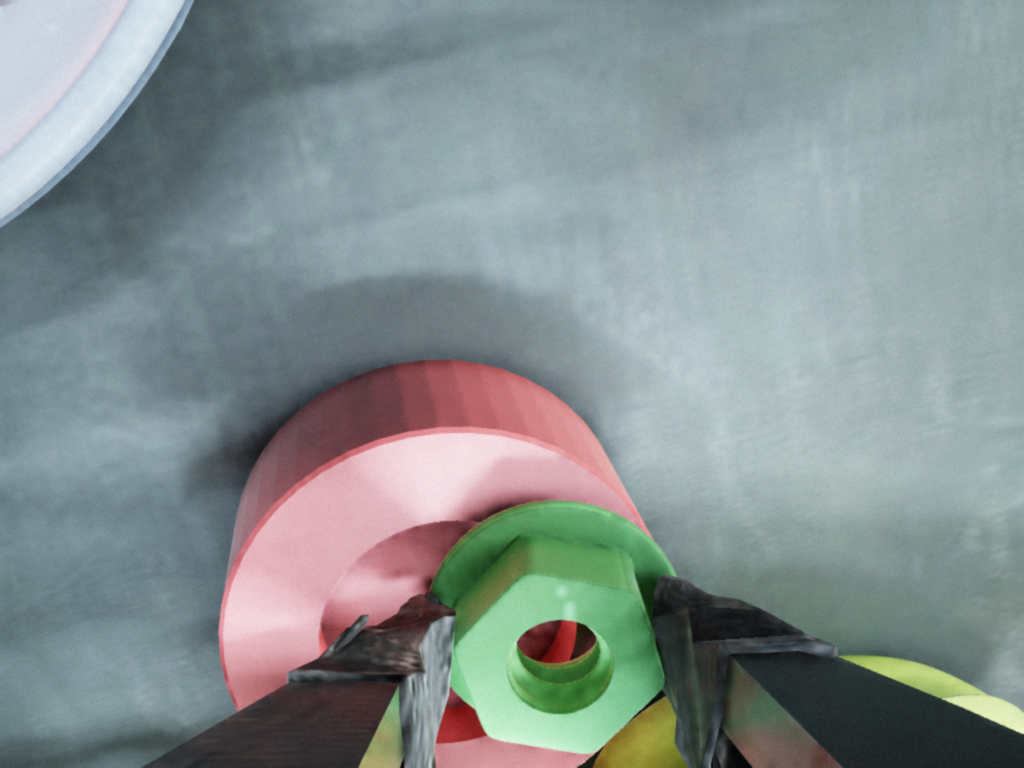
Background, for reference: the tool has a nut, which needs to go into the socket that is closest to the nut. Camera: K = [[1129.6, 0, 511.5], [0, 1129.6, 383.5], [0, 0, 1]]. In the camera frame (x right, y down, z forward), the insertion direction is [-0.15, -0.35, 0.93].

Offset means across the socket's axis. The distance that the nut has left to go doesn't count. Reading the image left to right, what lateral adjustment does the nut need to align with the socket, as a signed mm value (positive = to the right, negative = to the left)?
-14 mm

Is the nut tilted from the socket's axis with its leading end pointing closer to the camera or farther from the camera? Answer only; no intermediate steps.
farther

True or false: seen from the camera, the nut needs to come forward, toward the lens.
False

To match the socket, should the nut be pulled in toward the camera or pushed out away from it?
Pushed out

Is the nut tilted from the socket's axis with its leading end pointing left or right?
right

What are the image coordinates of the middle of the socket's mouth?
(449,636)

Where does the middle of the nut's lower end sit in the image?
(554,615)

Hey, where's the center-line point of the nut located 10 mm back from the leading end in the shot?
(558,654)

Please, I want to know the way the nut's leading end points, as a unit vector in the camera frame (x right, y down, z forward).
[-0.02, -0.30, 0.95]

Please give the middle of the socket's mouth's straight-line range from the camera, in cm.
16.0 cm

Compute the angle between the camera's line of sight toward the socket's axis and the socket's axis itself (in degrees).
33.4

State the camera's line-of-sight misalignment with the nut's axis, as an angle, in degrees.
29.1

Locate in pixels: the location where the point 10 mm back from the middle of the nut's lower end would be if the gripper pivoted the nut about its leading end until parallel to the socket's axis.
(568,657)

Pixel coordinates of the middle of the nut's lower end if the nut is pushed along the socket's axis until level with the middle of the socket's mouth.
(548,597)
